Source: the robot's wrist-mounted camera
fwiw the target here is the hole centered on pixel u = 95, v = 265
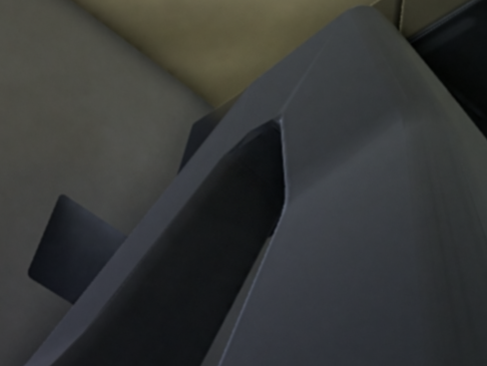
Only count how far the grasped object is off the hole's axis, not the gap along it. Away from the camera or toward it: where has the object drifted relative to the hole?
Away from it

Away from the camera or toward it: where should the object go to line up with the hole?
Toward it

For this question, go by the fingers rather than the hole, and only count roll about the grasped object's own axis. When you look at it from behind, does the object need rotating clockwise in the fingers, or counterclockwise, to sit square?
clockwise

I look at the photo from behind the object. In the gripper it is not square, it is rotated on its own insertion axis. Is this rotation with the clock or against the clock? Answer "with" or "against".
against
